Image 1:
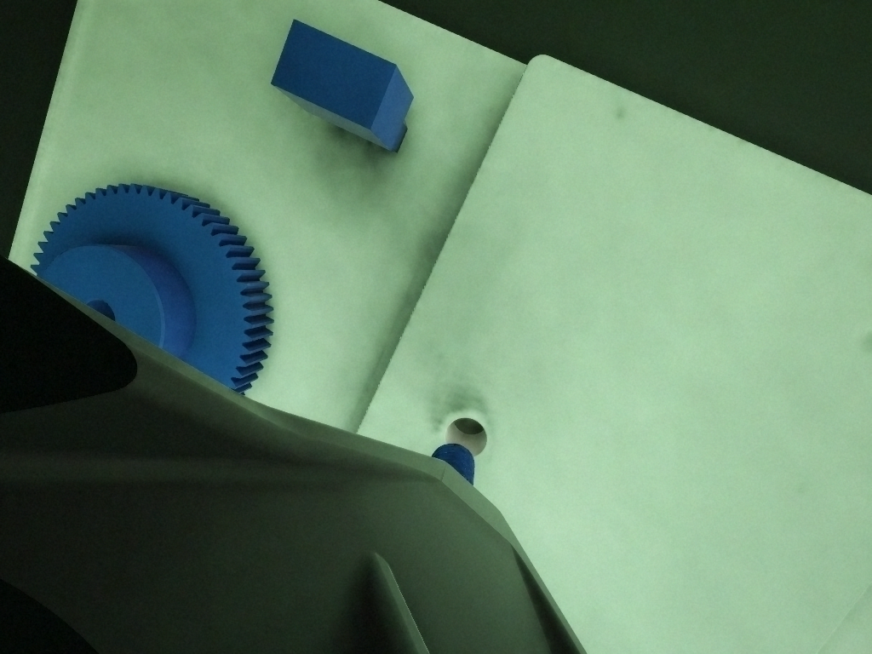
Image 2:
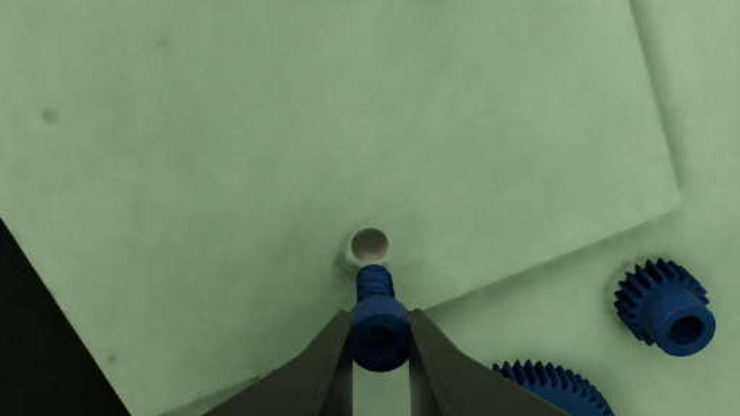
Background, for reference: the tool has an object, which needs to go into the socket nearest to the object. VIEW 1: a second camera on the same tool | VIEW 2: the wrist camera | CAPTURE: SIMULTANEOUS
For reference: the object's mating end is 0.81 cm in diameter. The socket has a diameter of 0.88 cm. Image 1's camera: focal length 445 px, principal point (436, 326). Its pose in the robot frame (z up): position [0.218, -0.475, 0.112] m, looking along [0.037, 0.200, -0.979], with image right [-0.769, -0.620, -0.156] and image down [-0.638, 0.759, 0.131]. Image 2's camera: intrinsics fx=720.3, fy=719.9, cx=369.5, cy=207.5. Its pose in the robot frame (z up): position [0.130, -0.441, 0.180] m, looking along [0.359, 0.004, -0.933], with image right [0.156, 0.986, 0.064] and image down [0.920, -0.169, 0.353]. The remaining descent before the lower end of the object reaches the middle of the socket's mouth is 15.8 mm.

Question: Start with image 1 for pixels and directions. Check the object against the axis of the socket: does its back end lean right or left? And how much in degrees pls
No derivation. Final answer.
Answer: Right, 2.2 deg
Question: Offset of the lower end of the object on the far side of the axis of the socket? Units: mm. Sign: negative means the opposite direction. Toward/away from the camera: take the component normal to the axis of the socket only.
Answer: -1
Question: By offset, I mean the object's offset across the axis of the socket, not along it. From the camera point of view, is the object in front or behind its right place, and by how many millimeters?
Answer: In front, 1 mm
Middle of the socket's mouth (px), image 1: (465, 438)
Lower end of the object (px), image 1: (452, 463)
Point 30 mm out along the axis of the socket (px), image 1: (447, 512)
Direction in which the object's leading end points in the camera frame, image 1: [0.12, -0.14, 0.98]
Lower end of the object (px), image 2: (374, 280)
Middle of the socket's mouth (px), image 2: (369, 245)
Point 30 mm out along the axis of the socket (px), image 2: (379, 304)
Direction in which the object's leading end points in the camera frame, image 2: [-0.04, -0.32, 0.95]
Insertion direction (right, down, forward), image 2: [-0.06, -0.35, 0.93]
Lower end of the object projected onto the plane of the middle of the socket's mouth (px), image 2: (369, 251)
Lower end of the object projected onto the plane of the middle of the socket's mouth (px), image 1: (461, 432)
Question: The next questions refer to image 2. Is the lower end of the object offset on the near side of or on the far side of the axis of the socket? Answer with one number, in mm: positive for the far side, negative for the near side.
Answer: 2
